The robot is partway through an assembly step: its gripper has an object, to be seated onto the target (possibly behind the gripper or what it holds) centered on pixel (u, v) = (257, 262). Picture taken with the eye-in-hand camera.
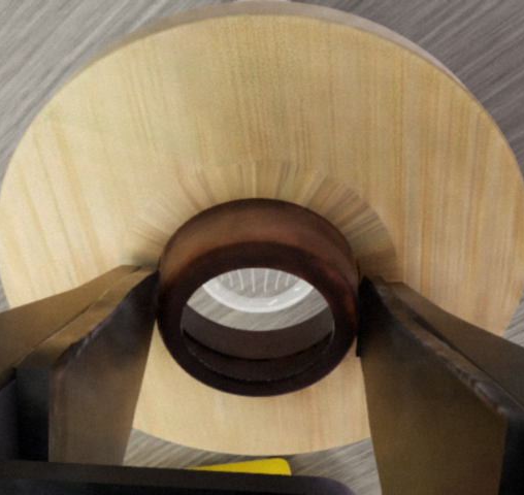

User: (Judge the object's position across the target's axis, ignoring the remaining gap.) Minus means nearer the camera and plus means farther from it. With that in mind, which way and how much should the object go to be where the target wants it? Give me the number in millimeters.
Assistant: +3 mm

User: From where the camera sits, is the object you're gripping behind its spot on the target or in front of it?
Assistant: In front
